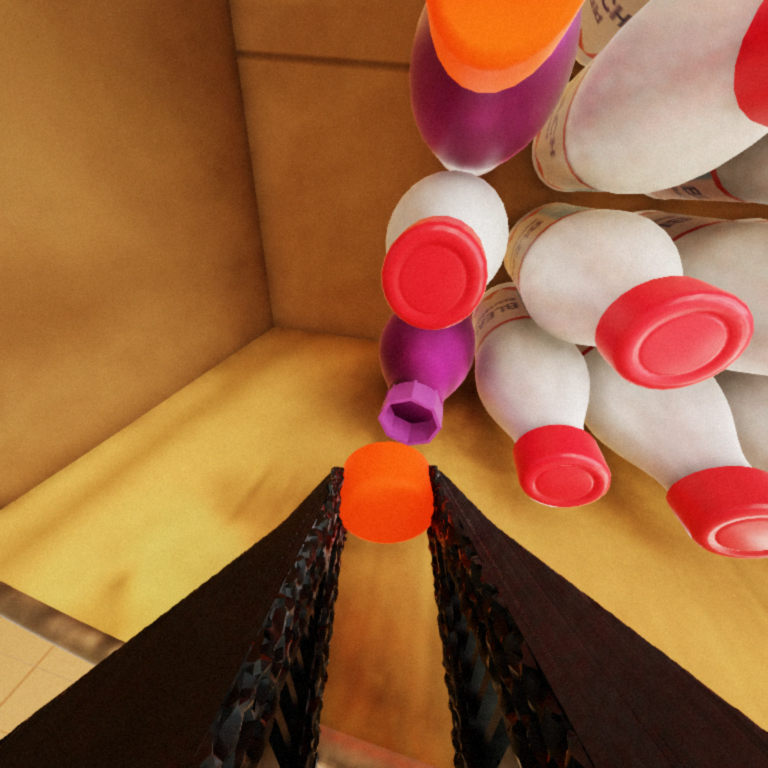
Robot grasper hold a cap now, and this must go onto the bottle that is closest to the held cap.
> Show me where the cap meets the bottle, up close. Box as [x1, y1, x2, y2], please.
[320, 340, 540, 560]
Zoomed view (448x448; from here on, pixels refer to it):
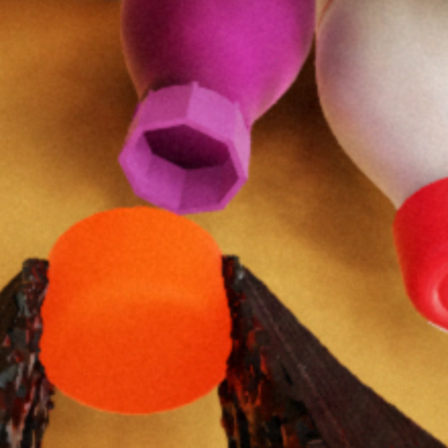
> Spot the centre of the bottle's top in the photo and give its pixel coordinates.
(181, 169)
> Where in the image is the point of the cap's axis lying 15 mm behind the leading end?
(136, 356)
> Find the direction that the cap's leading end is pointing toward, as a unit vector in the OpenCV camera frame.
[0.00, -0.49, 0.87]
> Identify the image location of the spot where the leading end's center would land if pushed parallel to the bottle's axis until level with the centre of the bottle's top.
(159, 185)
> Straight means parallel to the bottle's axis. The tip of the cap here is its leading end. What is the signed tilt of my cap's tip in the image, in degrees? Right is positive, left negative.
-12°
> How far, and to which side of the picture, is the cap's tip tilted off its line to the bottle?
12° to the left
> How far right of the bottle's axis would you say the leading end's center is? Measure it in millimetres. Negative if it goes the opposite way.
-3
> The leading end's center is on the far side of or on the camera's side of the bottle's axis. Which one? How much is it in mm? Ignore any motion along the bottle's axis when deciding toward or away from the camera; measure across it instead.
Far side, 5 mm
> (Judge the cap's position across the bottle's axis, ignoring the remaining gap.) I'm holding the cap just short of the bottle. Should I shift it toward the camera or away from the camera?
I should shift it toward the camera.
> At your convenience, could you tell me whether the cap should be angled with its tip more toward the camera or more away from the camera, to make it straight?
Toward
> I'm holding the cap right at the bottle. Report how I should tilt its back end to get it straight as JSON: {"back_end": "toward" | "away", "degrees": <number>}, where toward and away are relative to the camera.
{"back_end": "away", "degrees": 7}
